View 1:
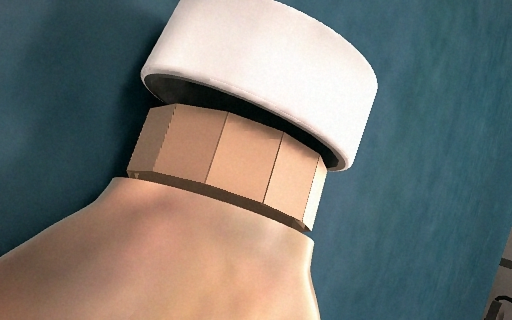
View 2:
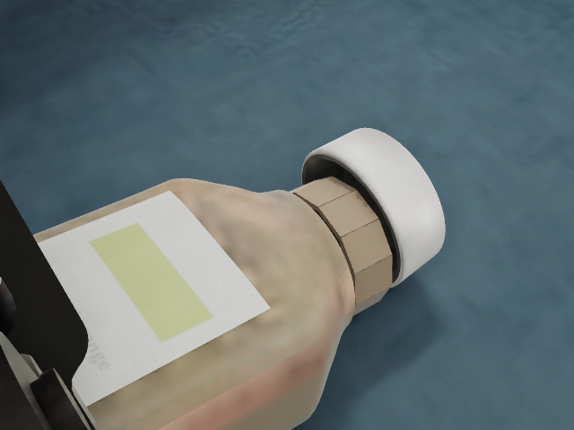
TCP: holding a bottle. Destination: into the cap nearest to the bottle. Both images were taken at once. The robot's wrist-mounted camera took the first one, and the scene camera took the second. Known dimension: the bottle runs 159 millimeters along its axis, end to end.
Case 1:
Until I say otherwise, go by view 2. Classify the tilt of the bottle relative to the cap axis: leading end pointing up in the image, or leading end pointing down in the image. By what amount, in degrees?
Down, 6°
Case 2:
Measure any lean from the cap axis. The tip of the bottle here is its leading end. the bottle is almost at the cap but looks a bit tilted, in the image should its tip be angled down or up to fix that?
its tip should be angled up.
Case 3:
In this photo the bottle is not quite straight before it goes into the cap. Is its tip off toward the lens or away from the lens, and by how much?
Away from the lens, 7°
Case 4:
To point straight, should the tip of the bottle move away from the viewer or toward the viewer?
toward
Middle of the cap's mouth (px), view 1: (244, 127)
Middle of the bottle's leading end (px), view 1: (236, 146)
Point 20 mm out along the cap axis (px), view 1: (200, 227)
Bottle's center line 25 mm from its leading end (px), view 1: (196, 274)
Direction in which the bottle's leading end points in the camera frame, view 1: [0.28, -0.93, 0.25]
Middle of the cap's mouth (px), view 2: (348, 221)
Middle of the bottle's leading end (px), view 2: (346, 240)
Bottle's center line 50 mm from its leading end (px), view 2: (177, 323)
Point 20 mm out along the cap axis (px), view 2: (287, 259)
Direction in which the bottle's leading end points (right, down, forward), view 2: [0.81, -0.36, 0.46]
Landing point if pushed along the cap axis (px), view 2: (355, 234)
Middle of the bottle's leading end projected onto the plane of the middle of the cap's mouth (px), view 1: (243, 131)
